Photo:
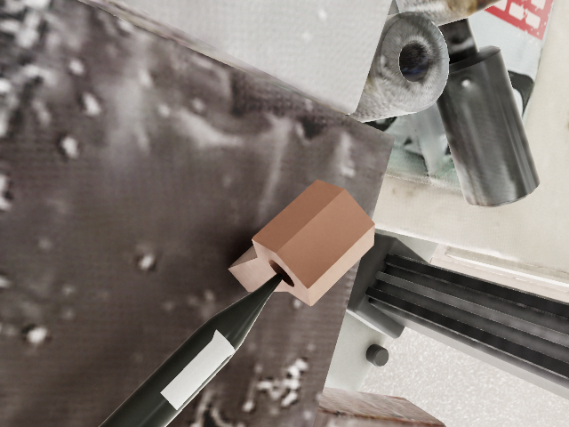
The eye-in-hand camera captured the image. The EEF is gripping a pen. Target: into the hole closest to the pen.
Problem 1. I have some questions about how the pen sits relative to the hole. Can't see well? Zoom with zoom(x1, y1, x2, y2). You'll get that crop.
zoom(170, 220, 340, 390)
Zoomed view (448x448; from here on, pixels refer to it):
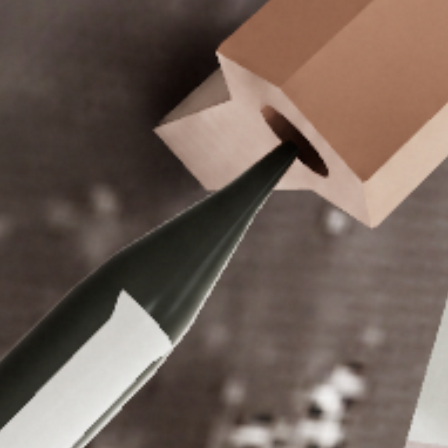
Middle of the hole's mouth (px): [294, 140]
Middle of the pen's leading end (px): [293, 145]
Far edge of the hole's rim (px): [286, 147]
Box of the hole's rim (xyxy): [259, 103, 329, 177]
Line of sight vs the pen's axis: 73°
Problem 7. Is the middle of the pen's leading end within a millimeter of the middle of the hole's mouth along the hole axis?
Yes
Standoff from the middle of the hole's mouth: 1 mm
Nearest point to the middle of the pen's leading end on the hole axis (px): [287, 146]
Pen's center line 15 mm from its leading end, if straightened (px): [153, 277]
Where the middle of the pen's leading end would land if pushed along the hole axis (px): [300, 139]
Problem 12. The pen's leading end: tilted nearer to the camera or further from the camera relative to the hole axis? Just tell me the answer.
Further
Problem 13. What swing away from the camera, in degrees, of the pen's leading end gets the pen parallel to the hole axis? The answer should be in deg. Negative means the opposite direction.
-5
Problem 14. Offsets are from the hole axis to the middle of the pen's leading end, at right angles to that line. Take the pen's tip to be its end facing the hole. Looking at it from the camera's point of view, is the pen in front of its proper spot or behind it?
front
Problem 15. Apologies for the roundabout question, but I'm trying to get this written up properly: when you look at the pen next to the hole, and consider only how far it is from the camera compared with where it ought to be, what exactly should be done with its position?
Move it farther from the camera
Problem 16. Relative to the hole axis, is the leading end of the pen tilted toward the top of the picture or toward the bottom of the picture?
Up
